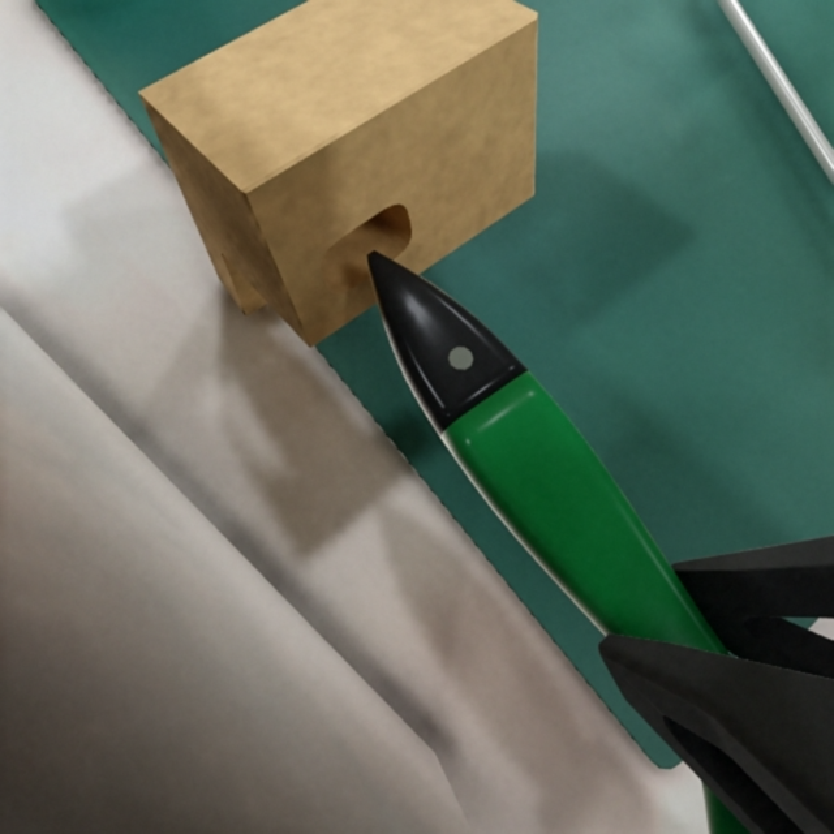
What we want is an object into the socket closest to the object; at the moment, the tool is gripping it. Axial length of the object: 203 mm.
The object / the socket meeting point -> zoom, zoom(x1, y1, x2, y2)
zoom(220, 160, 610, 550)
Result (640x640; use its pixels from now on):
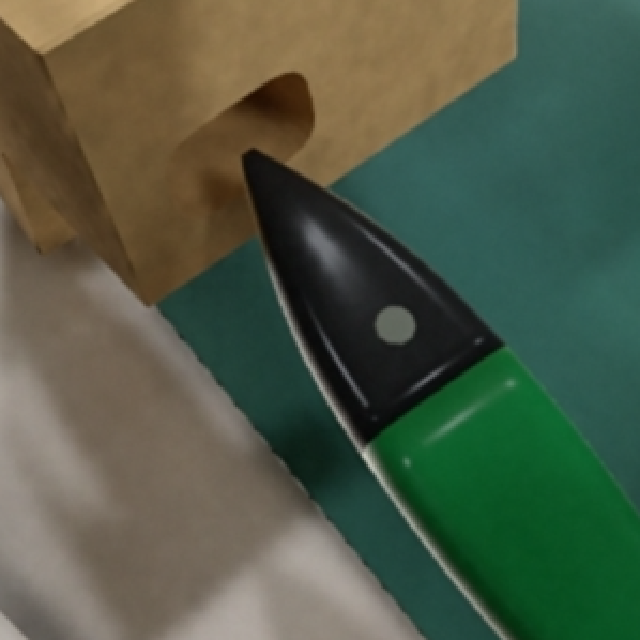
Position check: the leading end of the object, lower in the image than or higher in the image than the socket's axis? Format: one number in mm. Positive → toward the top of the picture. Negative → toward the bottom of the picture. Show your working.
Leading end at (247, 157), socket at (242, 147)
Gap along the axis ≈ 1.4 mm
Pushed straight in, it lands at (240, 151)
Its miss has a component of 4.5 px toward the bottom of the picture
Scale that way ≈ 8.2 px/mm
Offset = 4.5 / 8.2 = 0.5 mm
Answer: -0.5
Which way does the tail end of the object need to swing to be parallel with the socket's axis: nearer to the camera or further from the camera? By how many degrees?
18° nearer
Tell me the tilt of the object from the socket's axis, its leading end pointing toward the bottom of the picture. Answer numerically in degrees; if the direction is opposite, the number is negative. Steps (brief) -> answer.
Leading end at (247, 157)
50 mm back along its center line: (498, 483)
If it were straight, that would be at (533, 411)
The difference has a component of 82.1 px toward the bottom of the picture
At about 9.28 px/mm, that's 82.1 / 9.28 = 8.8 mm
Its tail end leans asin(8.8 / 50) = 10° that way, so its leading end points toward the top of the picture
Answer: -10
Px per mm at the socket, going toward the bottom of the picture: 8.2
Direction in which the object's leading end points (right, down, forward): [-0.59, -0.79, 0.17]
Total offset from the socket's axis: 0.6 mm
